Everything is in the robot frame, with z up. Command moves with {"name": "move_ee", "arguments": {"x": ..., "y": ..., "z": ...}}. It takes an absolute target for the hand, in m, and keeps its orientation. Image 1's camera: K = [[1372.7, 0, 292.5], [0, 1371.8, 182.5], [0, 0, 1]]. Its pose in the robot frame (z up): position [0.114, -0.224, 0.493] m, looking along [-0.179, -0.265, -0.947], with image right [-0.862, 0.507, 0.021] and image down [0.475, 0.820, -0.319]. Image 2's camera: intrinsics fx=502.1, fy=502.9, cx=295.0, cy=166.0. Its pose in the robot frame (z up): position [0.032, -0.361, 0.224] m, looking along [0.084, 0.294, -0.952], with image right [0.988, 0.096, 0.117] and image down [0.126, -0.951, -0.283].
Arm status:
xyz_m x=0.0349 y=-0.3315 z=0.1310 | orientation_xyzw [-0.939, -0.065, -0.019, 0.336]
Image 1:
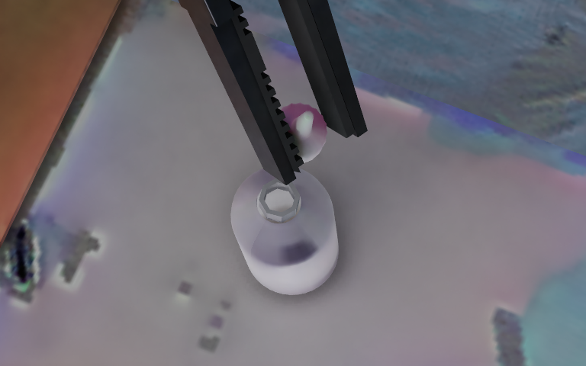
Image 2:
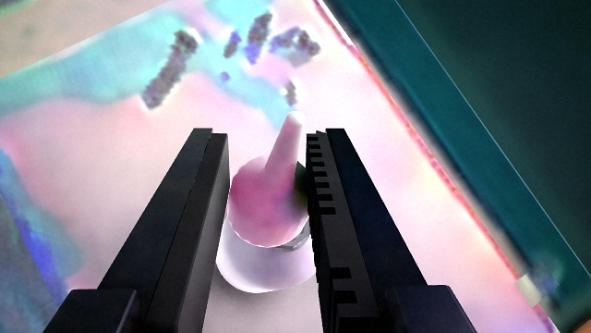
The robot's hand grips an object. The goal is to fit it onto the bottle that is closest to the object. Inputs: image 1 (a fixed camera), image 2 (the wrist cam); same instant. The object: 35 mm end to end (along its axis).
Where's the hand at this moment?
x=0.0349 y=-0.3315 z=0.1310
